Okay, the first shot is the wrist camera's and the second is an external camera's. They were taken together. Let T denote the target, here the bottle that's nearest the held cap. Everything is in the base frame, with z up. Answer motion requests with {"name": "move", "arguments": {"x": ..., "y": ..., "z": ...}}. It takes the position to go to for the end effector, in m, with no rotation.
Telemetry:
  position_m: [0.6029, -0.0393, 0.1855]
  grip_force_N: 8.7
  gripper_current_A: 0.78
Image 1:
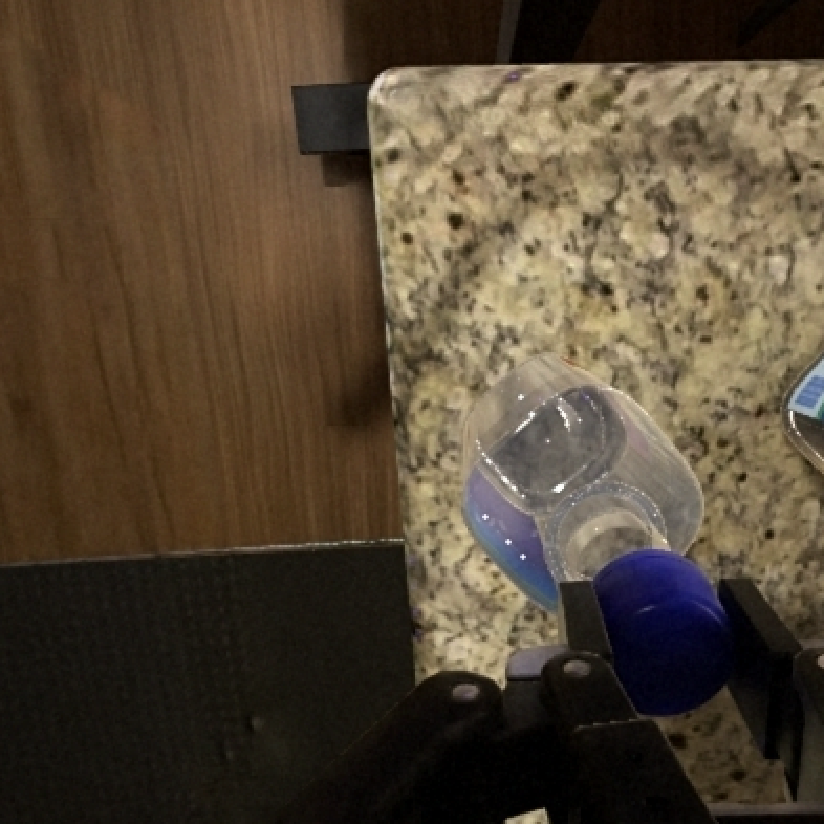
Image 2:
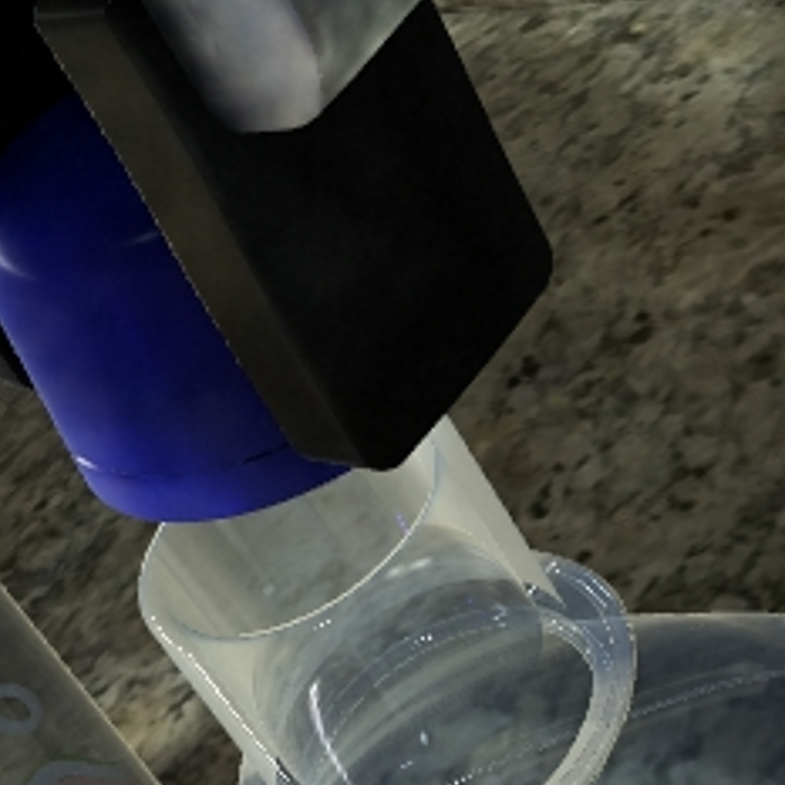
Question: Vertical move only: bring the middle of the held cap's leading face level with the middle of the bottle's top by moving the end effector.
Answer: {"name": "move", "arguments": {"x": 0.6029, "y": -0.0393, "z": 0.1804}}
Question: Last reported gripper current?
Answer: 0.78 A
